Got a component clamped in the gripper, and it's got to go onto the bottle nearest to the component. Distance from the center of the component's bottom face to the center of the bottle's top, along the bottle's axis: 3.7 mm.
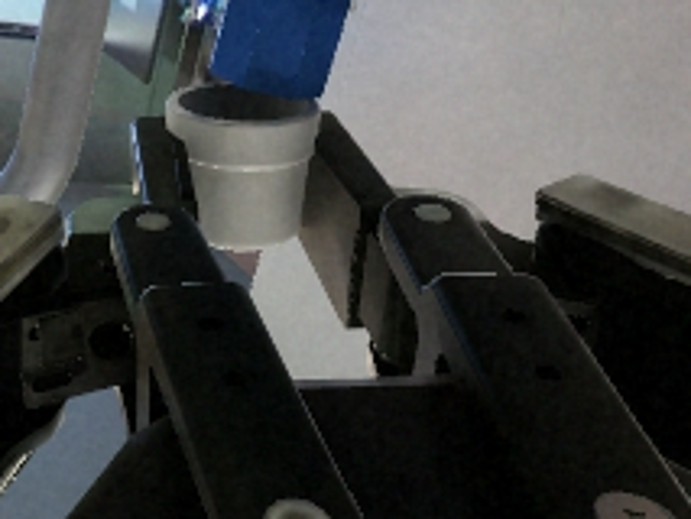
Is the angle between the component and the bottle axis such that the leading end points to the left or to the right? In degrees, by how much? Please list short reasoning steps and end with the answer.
Leading end at (242, 101)
20 mm back along its center line: (236, 211)
If it were straight, that would be at (214, 208)
The difference has a component of 22.7 px to the right
At about 5.82 px/mm, that's 22.7 / 5.82 = 3.9 mm
Its back end leans asin(3.9 / 20) = 11° that way, so its leading end points to the left
Answer: 11 degrees left
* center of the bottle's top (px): (264, 80)
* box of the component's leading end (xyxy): [166, 81, 320, 125]
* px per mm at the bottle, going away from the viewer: 1.3
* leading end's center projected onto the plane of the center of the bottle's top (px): (247, 80)
